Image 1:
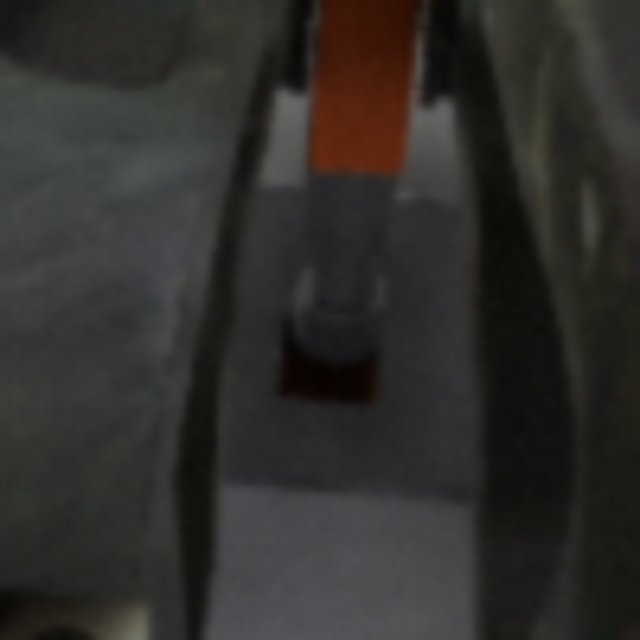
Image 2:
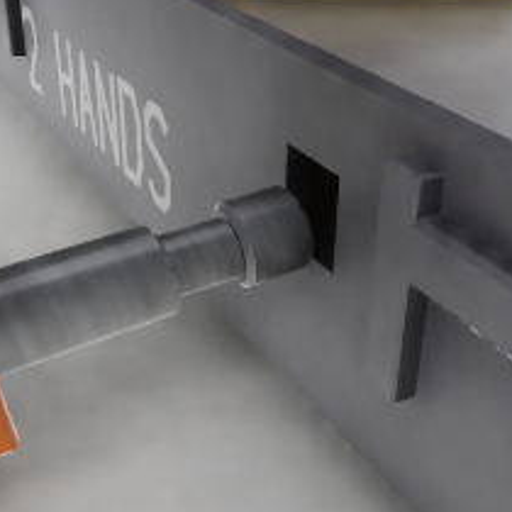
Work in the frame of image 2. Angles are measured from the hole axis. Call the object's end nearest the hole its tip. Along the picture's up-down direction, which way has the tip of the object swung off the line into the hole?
Upward

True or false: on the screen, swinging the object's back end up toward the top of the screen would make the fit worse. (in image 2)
False

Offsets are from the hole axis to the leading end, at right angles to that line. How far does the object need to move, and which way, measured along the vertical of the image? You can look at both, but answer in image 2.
1 mm toward the top

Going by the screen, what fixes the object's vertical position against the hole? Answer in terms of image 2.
Bring it higher

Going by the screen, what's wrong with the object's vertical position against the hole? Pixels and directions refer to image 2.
It's low

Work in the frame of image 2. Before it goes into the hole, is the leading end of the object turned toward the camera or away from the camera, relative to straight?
toward

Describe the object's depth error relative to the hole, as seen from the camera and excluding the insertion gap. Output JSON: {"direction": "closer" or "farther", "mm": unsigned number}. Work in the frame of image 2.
{"direction": "farther", "mm": 1}

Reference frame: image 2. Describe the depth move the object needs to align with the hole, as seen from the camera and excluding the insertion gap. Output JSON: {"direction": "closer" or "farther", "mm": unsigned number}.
{"direction": "closer", "mm": 1}
